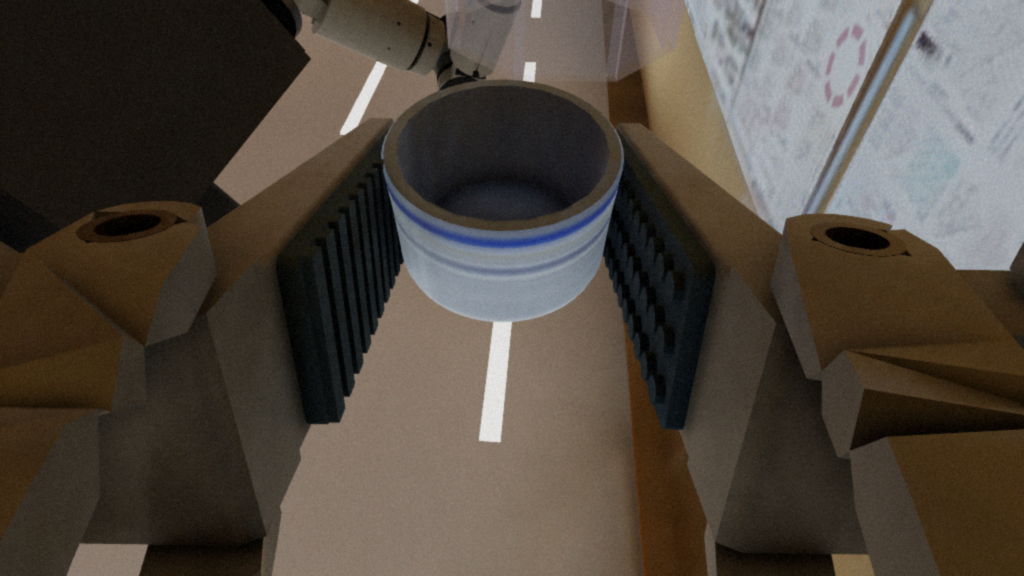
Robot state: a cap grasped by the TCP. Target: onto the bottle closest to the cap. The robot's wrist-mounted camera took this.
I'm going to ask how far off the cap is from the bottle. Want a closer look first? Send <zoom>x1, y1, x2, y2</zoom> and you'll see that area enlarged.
<zoom>290, 0, 820, 530</zoom>
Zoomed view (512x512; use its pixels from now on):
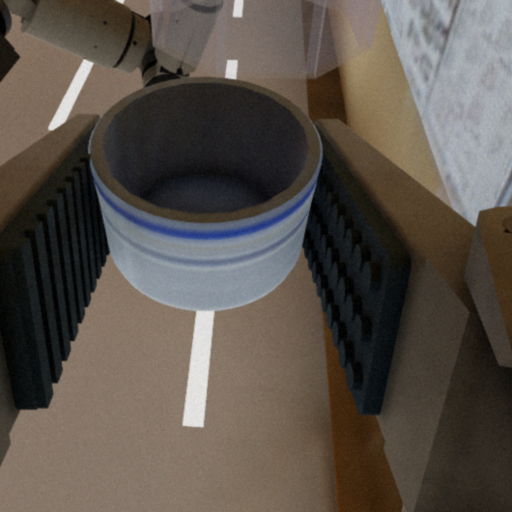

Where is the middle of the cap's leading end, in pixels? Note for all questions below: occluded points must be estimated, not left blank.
(205, 140)

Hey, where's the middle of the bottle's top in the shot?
(261, 29)

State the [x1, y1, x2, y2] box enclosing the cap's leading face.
[88, 75, 322, 225]

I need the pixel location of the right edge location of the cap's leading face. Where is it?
(322, 144)

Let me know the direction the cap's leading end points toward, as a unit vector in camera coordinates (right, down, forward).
[0.01, -0.62, -0.79]

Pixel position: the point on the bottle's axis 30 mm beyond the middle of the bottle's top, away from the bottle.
(249, 211)

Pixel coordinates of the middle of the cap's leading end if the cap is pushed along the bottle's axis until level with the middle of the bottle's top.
(205, 35)

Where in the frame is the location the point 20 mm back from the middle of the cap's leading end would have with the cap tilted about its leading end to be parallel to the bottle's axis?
(206, 241)

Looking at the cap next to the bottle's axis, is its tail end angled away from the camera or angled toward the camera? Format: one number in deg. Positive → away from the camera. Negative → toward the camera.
5.1

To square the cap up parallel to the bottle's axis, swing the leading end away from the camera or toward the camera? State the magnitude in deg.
Away, 5.1 degrees

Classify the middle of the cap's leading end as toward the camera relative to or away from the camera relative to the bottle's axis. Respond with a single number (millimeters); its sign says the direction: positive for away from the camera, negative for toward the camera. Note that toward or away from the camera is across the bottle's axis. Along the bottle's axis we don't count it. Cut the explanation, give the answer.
-2.2

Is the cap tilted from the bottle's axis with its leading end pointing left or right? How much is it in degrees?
Right, 0.6 degrees
